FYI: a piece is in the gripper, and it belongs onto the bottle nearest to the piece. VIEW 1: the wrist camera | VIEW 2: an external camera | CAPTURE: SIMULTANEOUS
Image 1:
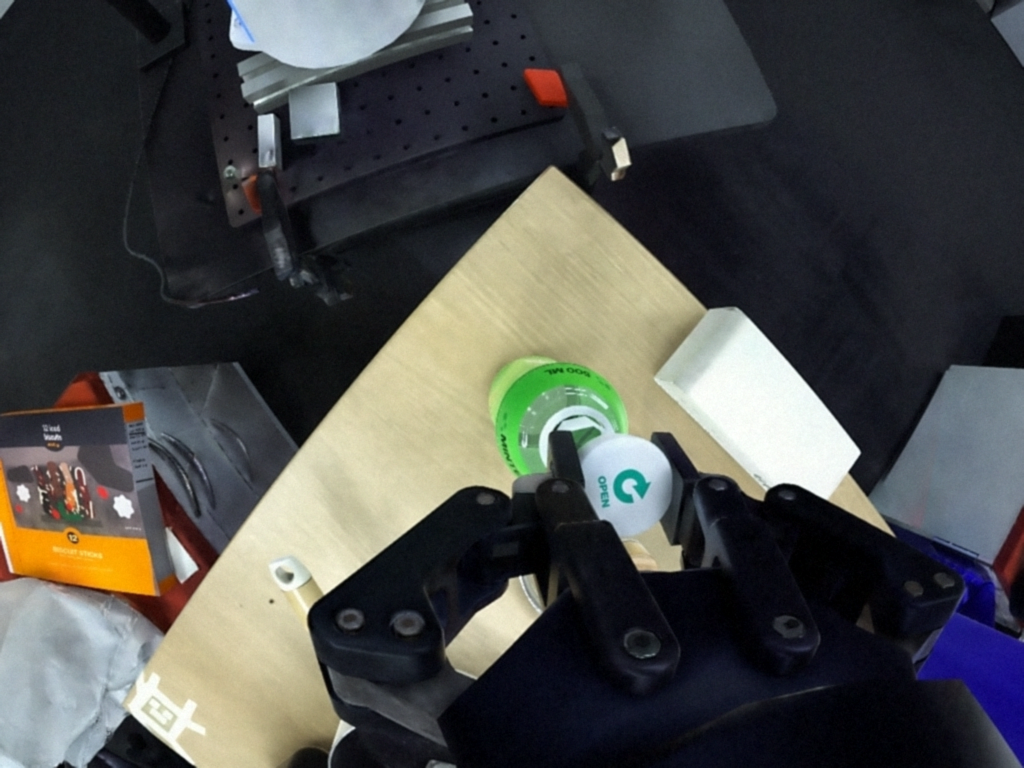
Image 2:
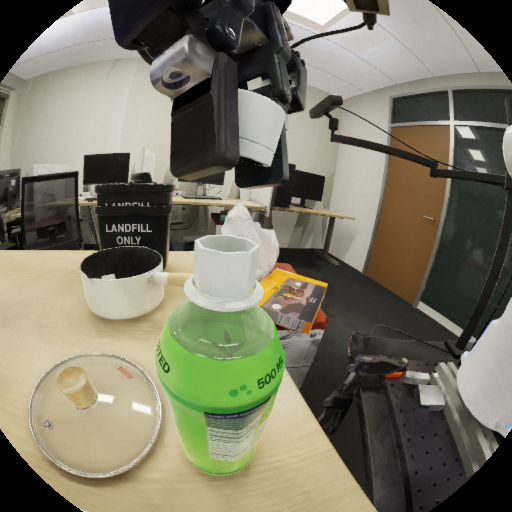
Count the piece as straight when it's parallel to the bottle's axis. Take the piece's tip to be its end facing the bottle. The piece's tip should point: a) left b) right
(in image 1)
a

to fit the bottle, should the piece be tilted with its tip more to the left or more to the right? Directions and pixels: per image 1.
left

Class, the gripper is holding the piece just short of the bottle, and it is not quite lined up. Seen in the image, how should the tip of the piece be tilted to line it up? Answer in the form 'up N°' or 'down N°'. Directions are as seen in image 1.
up 9°

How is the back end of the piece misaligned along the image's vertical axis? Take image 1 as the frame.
Tilted up

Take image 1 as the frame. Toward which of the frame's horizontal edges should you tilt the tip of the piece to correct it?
Toward the top edge

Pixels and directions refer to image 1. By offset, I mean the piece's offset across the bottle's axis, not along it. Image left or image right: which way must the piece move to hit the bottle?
Image left

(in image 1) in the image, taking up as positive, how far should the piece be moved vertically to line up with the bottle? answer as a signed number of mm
+1.8 mm

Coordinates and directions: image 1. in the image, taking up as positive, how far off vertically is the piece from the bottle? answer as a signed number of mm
-1.8 mm

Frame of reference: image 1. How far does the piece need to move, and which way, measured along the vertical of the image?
1.8 mm toward the top
